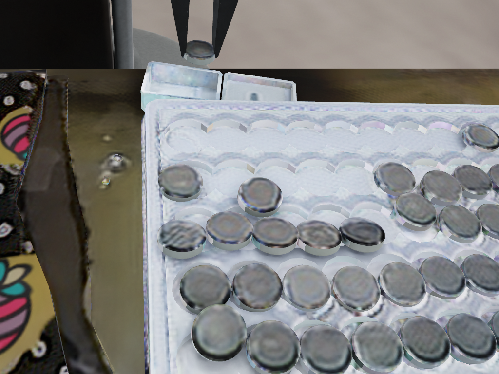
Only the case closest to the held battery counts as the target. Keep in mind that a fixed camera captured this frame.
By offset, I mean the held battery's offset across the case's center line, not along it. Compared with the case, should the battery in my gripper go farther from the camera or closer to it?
It should go closer to the camera.
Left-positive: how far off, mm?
-4.9 mm
